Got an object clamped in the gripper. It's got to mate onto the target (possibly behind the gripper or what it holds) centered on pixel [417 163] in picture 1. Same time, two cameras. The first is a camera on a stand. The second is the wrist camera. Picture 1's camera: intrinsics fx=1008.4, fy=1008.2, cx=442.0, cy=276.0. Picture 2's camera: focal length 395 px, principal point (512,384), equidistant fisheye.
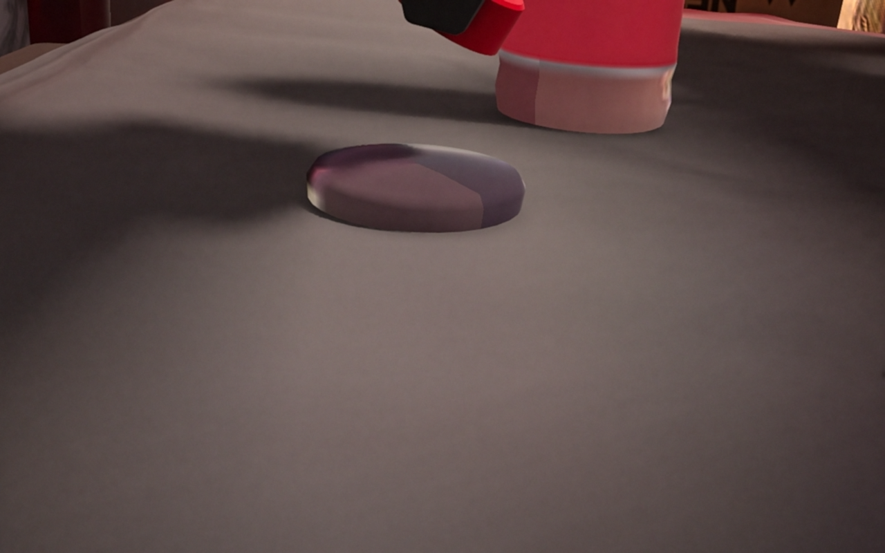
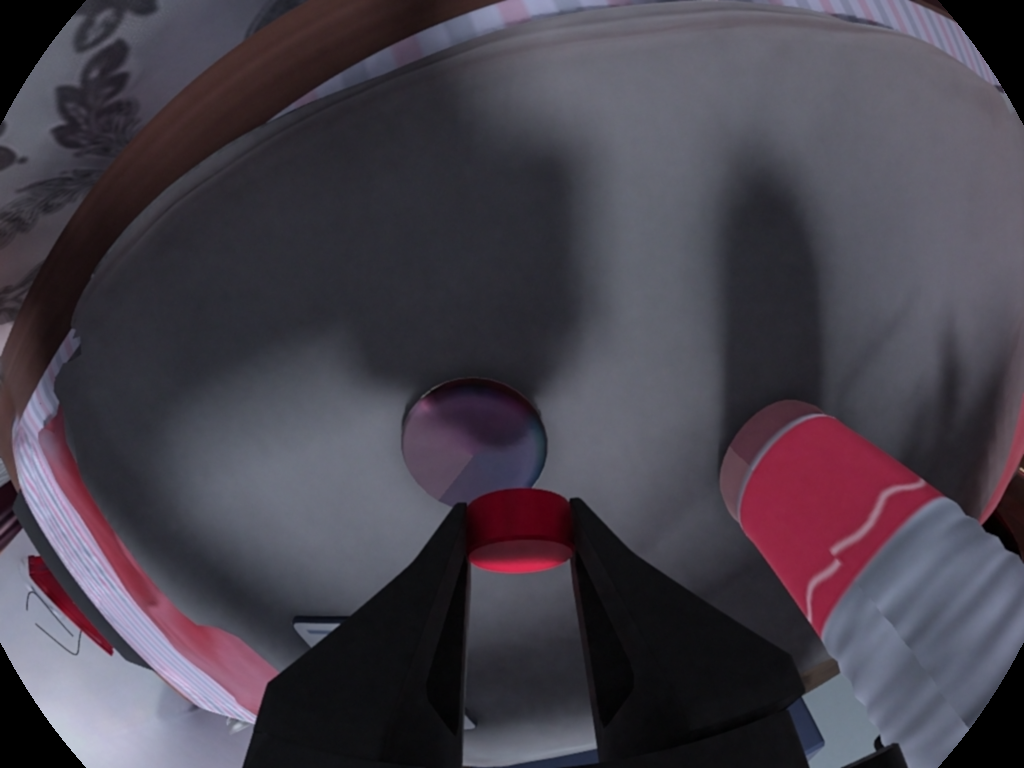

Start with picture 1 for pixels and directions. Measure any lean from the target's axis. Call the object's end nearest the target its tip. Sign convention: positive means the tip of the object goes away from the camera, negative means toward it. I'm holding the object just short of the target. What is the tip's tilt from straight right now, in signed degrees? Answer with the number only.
8.3

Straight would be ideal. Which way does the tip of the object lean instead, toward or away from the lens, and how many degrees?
Away from the lens, 8.3°

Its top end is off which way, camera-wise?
Toward the camera.

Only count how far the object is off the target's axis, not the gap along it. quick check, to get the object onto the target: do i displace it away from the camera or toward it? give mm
toward the camera, 14.8 mm

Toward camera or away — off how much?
14.8 mm away from the camera.

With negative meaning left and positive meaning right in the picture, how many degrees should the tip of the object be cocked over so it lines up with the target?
26.2°

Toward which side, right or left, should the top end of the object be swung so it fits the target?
left

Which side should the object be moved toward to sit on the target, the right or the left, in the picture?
left

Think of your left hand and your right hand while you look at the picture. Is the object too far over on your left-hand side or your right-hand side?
It's too far over on the right-hand side.

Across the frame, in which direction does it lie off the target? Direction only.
right
